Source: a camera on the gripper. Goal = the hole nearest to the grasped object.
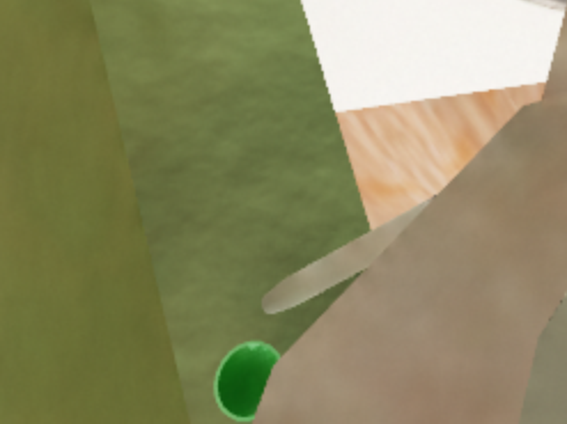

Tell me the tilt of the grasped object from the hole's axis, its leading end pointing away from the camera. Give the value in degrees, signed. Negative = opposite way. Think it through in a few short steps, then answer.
Leading end at (262, 307)
20 mm back along its center line: (380, 243)
If it were straight, that would be at (374, 246)
The difference has a component of 6.1 px further from the camera
At about 9.06 px/mm, that's 6.1 / 9.06 = 0.7 mm
Its rear end leans asin(0.7 / 20) = 2° that way, so its leading end points nearer to the camera
=> -2
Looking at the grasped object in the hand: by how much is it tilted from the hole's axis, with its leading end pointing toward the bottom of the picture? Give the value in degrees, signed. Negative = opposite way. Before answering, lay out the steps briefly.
Leading end at (262, 307)
20 mm back along its center line: (380, 243)
If it were straight, that would be at (374, 246)
The difference has a component of 1.0 px toward the top of the picture
At about 10.11 px/mm, that's 1.0 / 10.11 = 0.1 mm
Its rear end leans asin(0.1 / 20) = 0° that way
=> 0
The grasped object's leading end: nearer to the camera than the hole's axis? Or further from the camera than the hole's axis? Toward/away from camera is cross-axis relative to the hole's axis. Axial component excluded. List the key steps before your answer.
Leading end at (262, 307), hole at (250, 380)
Gap along the axis ≈ 3.3 mm
Pushed straight in, it lands at (245, 316)
Its miss has a component of 14.9 px further from the camera
Scale that way ≈ 9.81 px/mm
Offset = 14.9 / 9.81 = 1.5 mm
=> further
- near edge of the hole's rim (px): (219, 397)
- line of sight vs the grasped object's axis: 34 degrees
